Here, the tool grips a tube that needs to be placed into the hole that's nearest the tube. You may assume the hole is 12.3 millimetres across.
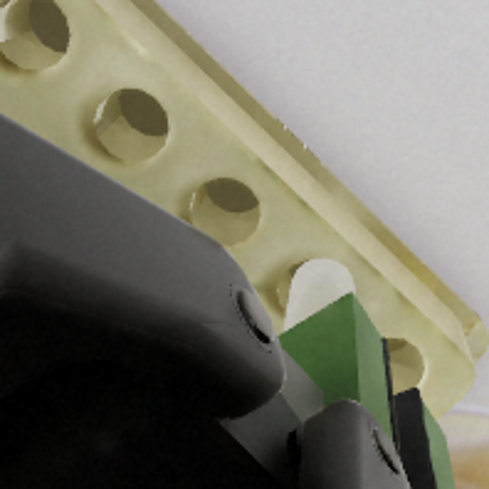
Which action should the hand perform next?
Move the tube 2.0 mm to the left and 1.6 mm further from the camera. Then slide it straight in.

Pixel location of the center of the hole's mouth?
(311, 292)

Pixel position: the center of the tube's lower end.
(322, 287)

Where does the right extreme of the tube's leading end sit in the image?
(354, 289)

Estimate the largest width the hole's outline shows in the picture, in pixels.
68

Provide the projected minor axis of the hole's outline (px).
63

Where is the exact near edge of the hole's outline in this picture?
(313, 260)

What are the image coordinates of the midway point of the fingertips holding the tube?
(325, 407)

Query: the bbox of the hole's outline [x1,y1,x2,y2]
[277, 260, 345, 324]

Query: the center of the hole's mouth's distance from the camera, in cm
18.1 cm

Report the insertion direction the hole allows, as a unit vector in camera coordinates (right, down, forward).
[-0.04, -0.40, 0.92]

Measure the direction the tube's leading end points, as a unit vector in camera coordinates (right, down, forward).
[-0.02, -0.39, 0.92]

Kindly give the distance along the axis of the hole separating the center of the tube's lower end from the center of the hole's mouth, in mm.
1.4

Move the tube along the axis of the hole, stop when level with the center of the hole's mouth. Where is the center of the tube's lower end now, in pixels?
(323, 284)

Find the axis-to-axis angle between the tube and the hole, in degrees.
1

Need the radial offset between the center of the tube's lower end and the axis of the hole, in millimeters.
2.5
